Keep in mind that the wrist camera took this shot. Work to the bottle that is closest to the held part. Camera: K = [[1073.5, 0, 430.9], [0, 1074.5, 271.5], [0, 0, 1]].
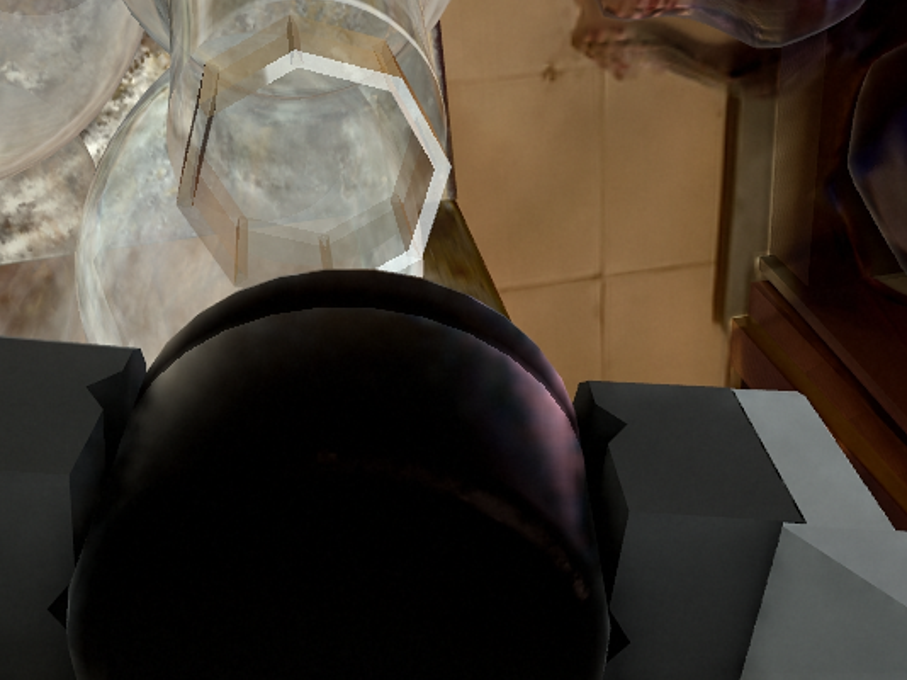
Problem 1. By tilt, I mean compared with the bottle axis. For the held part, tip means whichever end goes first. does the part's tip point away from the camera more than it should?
no
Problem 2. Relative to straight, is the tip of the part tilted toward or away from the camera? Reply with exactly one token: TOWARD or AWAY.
TOWARD
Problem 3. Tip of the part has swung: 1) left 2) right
2
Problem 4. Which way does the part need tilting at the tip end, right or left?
Left
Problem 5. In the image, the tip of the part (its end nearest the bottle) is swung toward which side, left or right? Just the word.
right
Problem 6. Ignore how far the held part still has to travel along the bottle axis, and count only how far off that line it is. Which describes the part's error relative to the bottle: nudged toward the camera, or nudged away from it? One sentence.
It's nudged away from the camera.
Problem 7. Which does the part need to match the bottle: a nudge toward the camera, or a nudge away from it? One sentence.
It needs a nudge toward the camera.
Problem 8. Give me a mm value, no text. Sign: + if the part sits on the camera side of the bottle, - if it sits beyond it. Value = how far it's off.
-7.8
